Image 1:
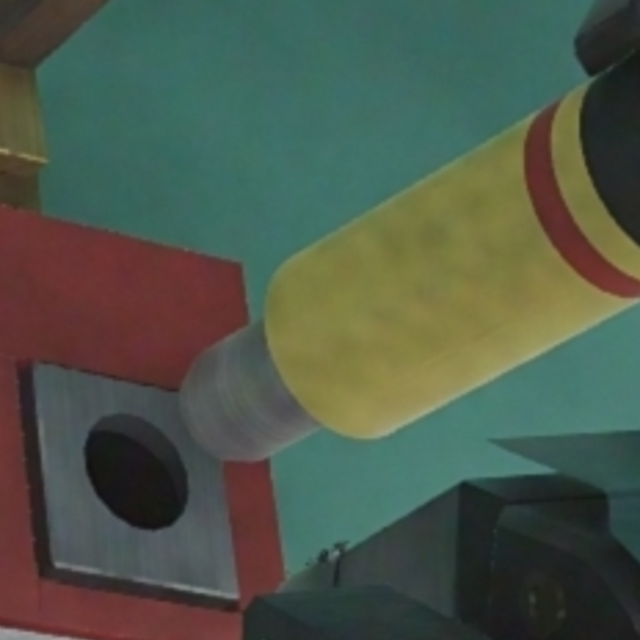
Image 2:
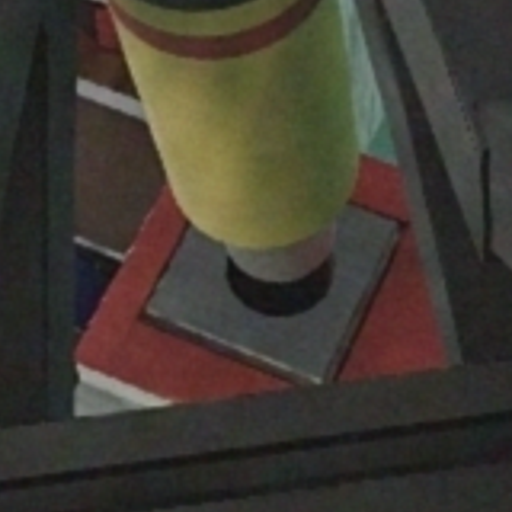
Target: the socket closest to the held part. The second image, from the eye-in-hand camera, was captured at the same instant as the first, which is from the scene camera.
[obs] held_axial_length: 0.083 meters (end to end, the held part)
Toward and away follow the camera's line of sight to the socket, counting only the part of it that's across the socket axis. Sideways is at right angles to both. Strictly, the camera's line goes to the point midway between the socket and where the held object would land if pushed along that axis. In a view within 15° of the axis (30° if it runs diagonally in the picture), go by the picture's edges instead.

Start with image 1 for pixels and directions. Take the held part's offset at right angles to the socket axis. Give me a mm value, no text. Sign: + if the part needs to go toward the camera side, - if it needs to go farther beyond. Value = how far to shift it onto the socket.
2.8
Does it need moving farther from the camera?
No.
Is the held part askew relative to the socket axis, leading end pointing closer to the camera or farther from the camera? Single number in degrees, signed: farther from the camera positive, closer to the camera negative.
0.0
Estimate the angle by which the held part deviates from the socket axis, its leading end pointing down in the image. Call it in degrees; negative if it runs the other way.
-4.8
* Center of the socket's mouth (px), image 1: x=136, y=471
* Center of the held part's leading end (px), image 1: x=219, y=413
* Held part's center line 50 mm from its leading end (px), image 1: x=521, y=244
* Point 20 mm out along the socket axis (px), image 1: x=238, y=398
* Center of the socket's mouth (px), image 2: x=280, y=267
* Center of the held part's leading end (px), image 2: x=282, y=240
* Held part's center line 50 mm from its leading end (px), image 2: x=233, y=28
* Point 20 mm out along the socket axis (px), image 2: x=277, y=198
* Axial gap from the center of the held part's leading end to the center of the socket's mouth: 0.0136 m
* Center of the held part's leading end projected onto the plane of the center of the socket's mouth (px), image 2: x=284, y=285
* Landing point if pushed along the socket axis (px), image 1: x=151, y=462
